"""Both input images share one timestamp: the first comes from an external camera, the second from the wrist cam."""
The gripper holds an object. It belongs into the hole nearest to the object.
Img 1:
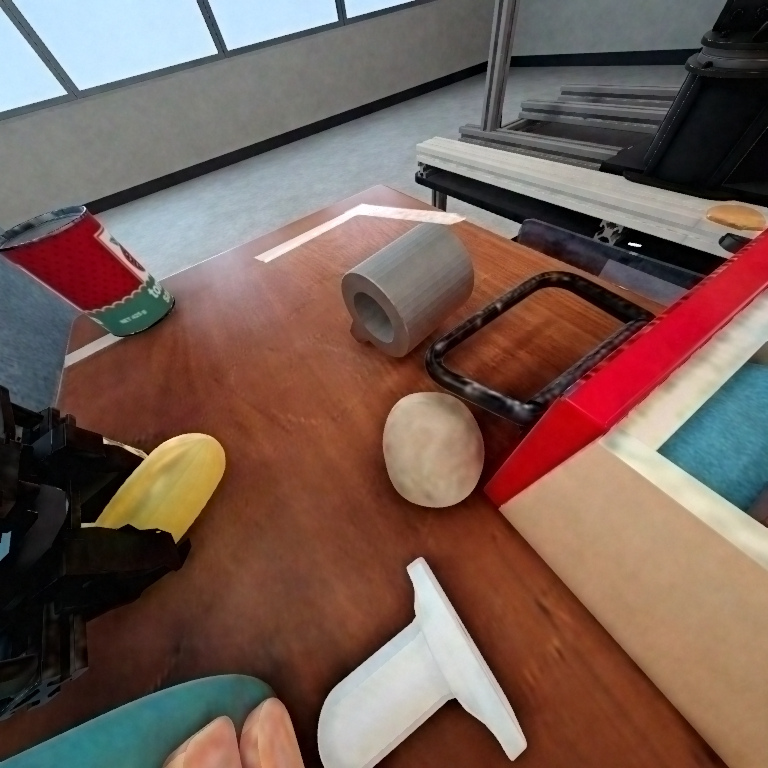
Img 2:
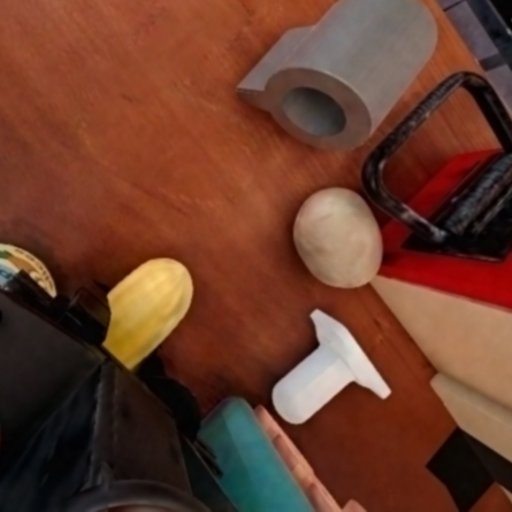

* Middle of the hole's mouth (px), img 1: (373, 318)
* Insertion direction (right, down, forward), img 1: [0.71, -0.64, 0.30]
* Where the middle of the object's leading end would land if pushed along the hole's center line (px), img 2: (314, 110)
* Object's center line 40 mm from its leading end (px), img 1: (154, 511)
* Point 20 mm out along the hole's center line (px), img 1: (345, 340)
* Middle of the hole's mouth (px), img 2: (311, 113)

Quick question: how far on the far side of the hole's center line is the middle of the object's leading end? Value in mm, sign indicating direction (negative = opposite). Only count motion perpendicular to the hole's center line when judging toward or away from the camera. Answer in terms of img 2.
-2.9

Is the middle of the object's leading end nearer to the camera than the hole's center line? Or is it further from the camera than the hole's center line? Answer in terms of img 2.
Nearer

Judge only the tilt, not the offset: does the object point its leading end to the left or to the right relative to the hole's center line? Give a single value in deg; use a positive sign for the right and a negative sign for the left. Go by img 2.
6.7

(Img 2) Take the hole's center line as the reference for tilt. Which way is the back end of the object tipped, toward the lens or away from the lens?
Away from the lens

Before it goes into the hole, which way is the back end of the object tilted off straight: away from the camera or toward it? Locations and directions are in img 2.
The back end is tilted 20.7° away from the camera.
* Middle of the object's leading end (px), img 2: (184, 268)
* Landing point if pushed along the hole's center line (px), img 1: (371, 314)
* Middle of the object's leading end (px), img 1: (208, 438)
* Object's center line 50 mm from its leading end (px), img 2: (110, 338)
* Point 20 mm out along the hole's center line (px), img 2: (287, 142)

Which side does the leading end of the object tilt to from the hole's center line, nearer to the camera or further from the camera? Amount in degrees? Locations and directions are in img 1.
Nearer, 15.7°

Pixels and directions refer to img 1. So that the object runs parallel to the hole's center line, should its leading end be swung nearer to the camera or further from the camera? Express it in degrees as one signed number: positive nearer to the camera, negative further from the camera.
-15.7
